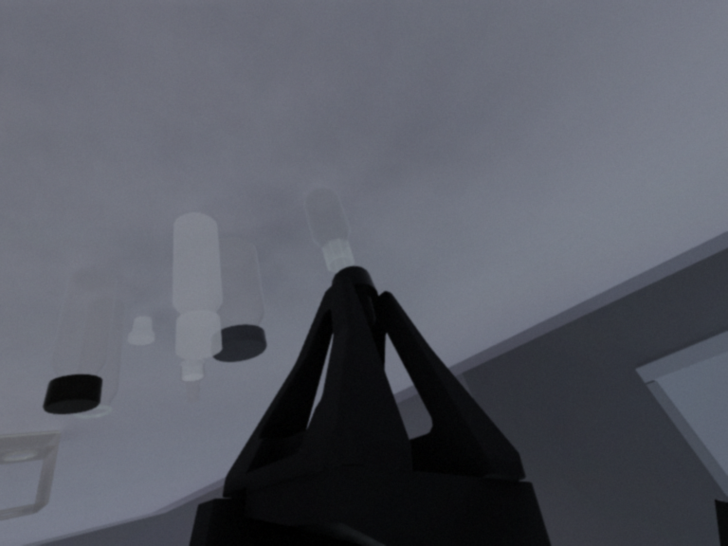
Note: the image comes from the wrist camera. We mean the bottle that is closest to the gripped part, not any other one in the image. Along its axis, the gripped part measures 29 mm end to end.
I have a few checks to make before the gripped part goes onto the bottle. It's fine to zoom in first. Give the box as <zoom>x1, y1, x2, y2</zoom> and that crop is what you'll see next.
<zoom>310, 220, 410, 320</zoom>
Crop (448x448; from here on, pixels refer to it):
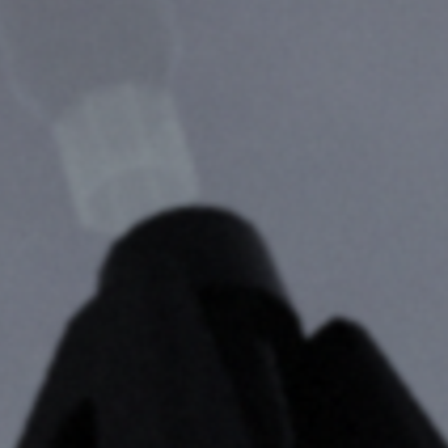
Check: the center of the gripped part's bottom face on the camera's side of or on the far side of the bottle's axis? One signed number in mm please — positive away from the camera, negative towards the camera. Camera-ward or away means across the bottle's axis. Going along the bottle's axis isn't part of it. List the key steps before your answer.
Leading end at (184, 278), bottle at (136, 198)
Gap along the axis ≈ 11.4 mm
Pushed straight on, it lands at (157, 190)
Its miss has a component of 1.1 px towards the camera
Scale that way ≈ 5.22 px/mm
Offset = 1.1 / 5.22 = 0.2 mm
Final answer: -0.2
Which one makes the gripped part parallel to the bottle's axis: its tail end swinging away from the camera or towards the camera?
Away
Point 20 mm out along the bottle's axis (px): (185, 357)
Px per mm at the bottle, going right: 9.4
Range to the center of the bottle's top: 16.1 cm
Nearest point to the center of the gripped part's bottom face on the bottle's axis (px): (163, 286)
